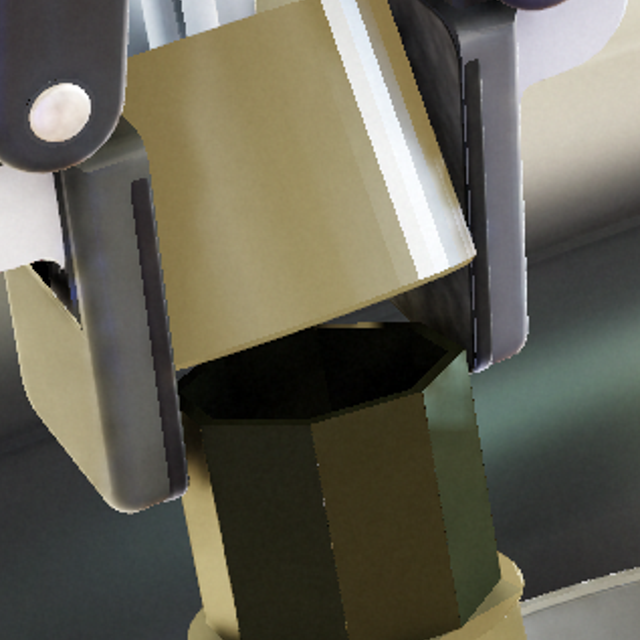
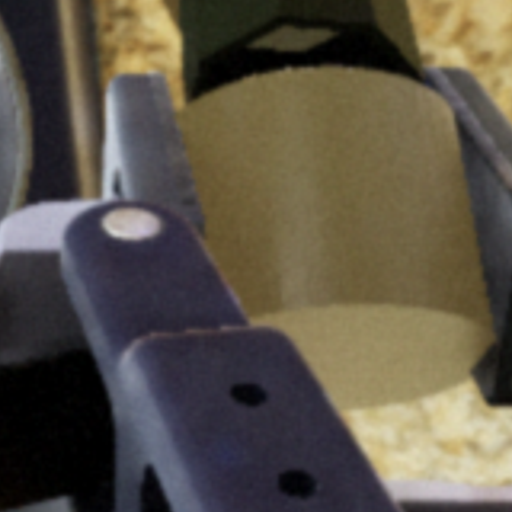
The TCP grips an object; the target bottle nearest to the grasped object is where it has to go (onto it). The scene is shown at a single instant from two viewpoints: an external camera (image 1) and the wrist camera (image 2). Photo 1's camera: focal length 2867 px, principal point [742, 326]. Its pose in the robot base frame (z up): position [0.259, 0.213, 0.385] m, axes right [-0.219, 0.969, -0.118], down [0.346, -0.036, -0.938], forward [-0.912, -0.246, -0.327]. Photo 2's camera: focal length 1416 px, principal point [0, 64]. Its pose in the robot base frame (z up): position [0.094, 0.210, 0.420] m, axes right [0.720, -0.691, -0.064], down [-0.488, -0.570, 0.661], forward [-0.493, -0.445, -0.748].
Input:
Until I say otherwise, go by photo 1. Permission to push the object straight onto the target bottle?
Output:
Not yet. Tilt the object's tail end 10° right and 15° to the near side, pivoting on its leading end. Then push it straight on.
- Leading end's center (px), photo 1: [305, 319]
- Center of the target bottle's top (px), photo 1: [314, 371]
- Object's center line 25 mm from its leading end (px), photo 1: [207, 47]
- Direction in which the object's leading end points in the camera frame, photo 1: [0.32, 0.94, 0.10]
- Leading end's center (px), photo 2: [302, 138]
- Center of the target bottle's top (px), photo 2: [302, 104]
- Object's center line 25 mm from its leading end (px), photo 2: [330, 359]
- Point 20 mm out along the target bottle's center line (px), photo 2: [321, 240]
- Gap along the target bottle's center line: 5 mm
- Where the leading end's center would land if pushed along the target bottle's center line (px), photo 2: [298, 109]
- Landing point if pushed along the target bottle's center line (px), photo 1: [314, 368]

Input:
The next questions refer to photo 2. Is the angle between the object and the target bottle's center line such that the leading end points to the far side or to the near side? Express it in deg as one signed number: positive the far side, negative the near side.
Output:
-18
